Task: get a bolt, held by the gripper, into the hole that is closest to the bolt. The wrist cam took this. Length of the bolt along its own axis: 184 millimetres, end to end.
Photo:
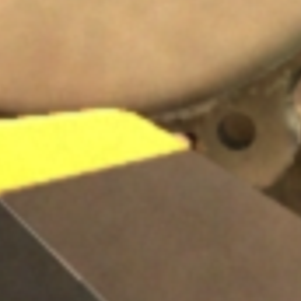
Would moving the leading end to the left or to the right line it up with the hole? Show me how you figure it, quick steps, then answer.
Leading end at [188, 150], hole at [236, 131]
Gap along the axis ≈ 3.8 mm
Pushed straight in, it lands at [191, 146]
Its miss has a component of 45.0 px to the left
Scale that way ≈ 6.5 px/mm
Offset = 45.0 / 6.5 = 6.9 mm
Answer: Right
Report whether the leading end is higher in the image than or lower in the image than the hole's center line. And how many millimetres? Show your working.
Leading end at [188, 150], hole at [236, 131]
Gap along the axis ≈ 3.8 mm
Pushed straight in, it lands at [191, 146]
Its miss has a component of 16.7 px toward the bottom of the picture
Scale that way ≈ 6.37 px/mm
Offset = 16.7 / 6.37 = 2.6 mm
Answer: Lower, 2.6 mm
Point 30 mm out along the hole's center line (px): [216, 161]
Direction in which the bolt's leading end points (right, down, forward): [0.40, 0.01, 0.92]
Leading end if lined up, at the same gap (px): [234, 134]
